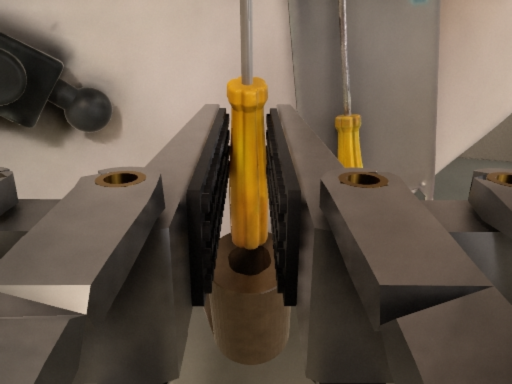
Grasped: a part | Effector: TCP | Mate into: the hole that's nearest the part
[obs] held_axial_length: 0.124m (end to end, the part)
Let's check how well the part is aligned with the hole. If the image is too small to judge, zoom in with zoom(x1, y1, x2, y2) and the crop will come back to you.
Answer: zoom(150, 110, 340, 300)
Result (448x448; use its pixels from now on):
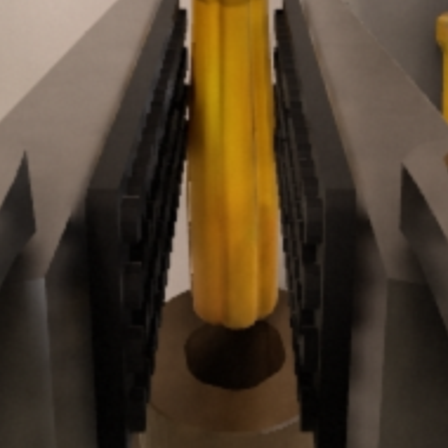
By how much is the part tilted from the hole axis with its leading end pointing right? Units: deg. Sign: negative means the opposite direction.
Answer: 0
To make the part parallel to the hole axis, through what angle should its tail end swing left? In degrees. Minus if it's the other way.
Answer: 0
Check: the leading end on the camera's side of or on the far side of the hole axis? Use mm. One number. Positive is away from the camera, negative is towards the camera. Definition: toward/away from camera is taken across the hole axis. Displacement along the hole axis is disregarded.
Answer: +3.5
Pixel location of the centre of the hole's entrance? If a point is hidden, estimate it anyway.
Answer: (234,351)
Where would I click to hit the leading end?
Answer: (234,306)
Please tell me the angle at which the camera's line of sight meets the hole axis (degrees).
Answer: 43°
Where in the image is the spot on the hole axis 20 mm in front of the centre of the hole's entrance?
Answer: (232,250)
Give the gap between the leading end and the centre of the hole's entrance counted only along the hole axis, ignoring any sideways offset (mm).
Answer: 5.8 mm
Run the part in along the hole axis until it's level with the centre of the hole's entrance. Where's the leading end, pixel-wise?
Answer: (234,333)
